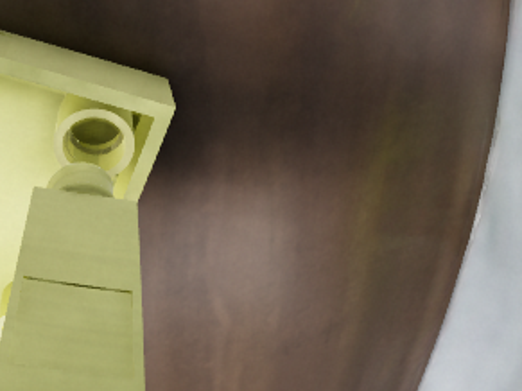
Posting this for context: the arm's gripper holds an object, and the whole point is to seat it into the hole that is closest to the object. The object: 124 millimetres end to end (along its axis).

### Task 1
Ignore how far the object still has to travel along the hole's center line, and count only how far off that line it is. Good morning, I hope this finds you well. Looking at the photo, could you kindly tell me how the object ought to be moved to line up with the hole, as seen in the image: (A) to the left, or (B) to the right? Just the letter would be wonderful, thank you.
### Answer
B
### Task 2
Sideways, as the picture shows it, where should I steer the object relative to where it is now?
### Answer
Further right
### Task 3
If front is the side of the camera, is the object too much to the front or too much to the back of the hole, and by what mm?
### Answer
Too much to the front, 3 mm.
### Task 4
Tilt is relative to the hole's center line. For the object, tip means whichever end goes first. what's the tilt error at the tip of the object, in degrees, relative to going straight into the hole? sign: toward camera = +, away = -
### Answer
+2°
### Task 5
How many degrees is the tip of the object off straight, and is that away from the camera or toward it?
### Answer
2°, toward the camera
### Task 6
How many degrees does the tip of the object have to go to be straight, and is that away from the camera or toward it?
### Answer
2°, away from the camera
